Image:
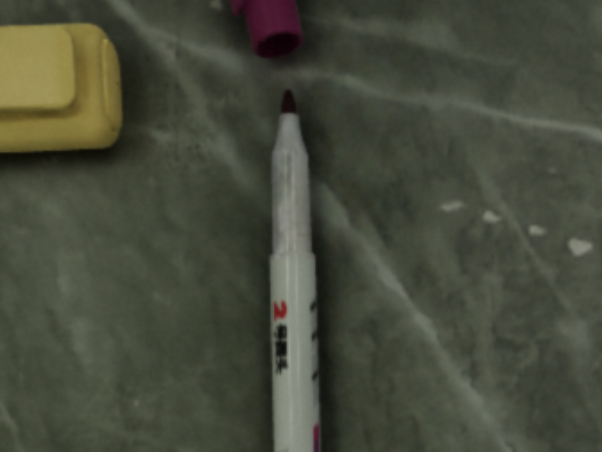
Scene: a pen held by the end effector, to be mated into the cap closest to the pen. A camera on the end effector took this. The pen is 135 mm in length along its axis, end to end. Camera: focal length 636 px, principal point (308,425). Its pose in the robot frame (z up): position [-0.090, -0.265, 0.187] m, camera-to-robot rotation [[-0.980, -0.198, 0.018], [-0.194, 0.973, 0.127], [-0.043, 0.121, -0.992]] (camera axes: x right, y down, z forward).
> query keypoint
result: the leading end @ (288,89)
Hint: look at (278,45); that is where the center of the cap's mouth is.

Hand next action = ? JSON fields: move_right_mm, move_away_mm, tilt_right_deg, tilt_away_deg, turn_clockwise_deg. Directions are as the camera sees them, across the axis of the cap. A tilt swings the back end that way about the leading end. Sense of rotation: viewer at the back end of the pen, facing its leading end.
{"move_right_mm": 0.0, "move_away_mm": -1.9, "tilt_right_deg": 11, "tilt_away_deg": 3, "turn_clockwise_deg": 0}
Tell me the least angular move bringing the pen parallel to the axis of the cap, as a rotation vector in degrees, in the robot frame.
[-2, -1, 12]
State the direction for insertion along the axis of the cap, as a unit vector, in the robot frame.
[0.41, -0.91, 0.00]
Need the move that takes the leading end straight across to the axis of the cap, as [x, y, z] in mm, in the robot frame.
[0.0, 0.0, 1.9]
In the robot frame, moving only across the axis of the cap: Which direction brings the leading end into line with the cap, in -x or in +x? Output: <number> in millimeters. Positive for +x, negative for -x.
0.0
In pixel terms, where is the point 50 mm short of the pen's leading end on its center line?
(294,324)
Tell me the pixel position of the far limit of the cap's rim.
(280,55)
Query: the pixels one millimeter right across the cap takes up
4.8
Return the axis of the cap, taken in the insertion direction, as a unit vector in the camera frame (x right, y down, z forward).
[-0.22, -0.97, -0.11]
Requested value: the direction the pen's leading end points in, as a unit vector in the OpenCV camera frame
[-0.02, -1.00, -0.08]
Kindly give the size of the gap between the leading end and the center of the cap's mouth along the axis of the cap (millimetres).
8.4 mm
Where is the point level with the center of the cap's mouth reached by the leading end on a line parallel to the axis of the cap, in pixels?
(279,49)
